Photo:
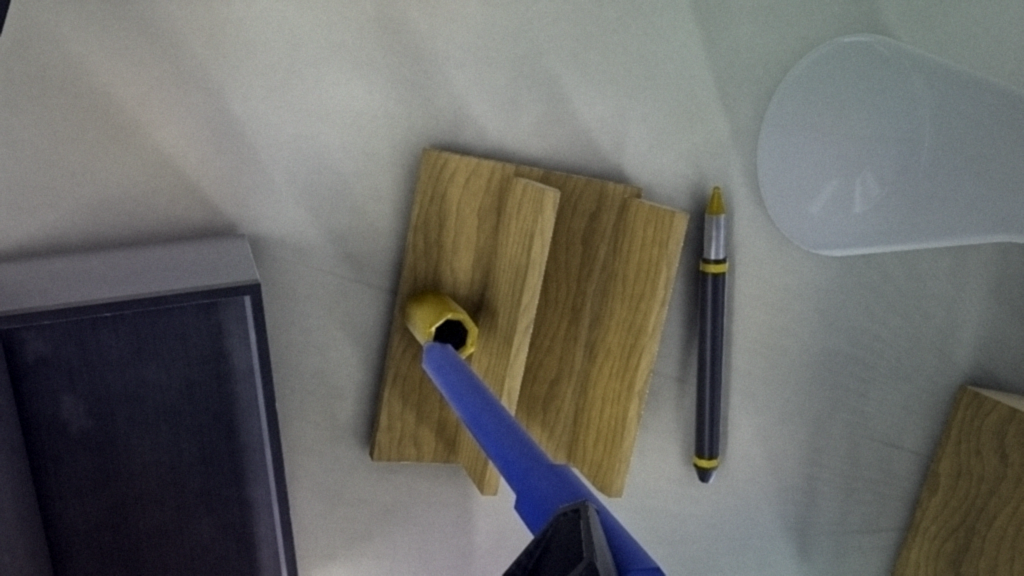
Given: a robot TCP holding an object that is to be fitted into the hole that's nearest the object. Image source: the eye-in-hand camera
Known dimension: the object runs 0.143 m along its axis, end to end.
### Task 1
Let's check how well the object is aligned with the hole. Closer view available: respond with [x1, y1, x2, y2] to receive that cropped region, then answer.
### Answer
[330, 270, 510, 450]
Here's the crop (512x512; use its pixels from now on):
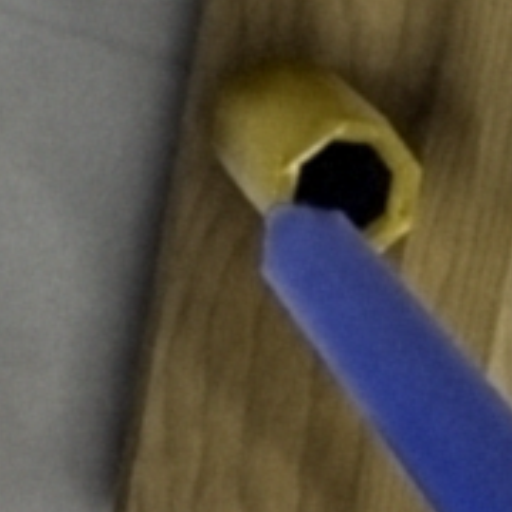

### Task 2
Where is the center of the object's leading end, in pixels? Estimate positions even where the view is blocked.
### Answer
(277, 211)

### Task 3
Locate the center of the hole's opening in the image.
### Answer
(346, 192)

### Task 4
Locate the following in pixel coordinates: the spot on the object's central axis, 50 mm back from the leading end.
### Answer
(414, 384)

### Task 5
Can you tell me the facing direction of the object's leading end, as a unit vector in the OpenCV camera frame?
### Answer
[-0.33, -0.24, 0.91]

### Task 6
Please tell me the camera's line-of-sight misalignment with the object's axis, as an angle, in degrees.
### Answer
23°

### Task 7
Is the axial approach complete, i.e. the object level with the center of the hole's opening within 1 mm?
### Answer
no

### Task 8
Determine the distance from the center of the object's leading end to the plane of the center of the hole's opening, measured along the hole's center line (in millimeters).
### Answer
9.2 mm

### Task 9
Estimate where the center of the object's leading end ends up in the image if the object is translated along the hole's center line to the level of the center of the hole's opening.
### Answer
(255, 185)

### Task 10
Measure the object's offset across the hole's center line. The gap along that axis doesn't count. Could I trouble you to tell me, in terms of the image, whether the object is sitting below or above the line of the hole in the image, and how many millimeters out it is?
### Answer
Above, 2.0 mm

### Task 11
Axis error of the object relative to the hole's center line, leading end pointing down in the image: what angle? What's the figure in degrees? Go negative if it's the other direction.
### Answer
1

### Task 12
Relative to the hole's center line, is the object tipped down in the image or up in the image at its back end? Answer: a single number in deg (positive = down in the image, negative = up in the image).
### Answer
-1

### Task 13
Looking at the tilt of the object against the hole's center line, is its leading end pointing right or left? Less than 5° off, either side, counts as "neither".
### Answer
neither
